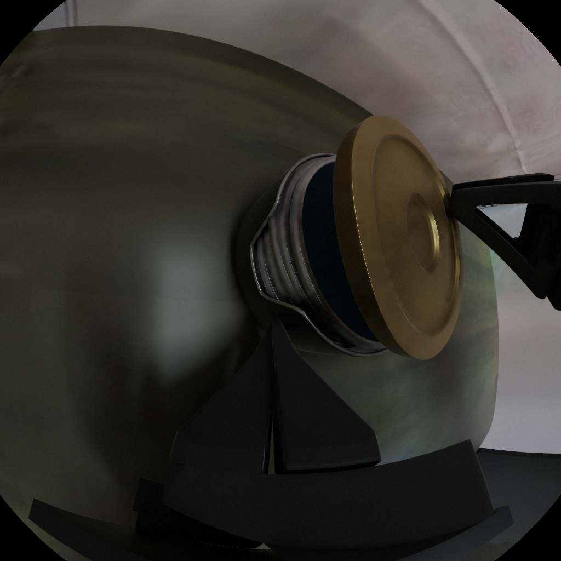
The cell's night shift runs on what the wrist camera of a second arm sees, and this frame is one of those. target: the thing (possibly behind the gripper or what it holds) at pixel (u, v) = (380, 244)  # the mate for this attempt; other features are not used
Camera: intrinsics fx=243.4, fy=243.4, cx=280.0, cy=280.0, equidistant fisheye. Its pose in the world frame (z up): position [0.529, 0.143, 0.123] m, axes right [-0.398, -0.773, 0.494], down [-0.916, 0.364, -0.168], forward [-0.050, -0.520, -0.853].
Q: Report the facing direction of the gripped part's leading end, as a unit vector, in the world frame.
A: [0.12, 0.00, -0.99]
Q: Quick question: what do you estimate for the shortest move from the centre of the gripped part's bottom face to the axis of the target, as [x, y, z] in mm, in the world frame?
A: [0.7, -1.1, 0.0]
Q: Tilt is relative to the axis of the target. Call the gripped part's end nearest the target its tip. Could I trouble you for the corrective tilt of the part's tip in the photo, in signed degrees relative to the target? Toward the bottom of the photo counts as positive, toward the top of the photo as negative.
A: +7°
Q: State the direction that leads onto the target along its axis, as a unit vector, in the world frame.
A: [0.00, 0.00, -1.00]
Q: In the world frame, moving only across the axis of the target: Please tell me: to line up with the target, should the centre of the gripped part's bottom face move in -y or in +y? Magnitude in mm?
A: -y, 1.1 mm
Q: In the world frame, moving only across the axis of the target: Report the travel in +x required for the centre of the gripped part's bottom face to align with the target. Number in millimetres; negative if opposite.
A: 0.7
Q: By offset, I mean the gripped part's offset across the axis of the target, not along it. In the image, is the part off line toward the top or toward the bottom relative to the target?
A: Toward the bottom
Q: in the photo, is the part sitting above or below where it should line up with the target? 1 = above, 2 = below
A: 2
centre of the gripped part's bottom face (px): (414, 234)
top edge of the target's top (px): (343, 154)
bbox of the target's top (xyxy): [296, 155, 426, 348]
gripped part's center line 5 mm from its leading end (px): (423, 232)
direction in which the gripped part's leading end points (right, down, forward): [-0.53, 0.06, 0.84]
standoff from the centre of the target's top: 21.8 mm
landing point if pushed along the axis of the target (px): (379, 246)
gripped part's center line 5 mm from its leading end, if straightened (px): (423, 231)
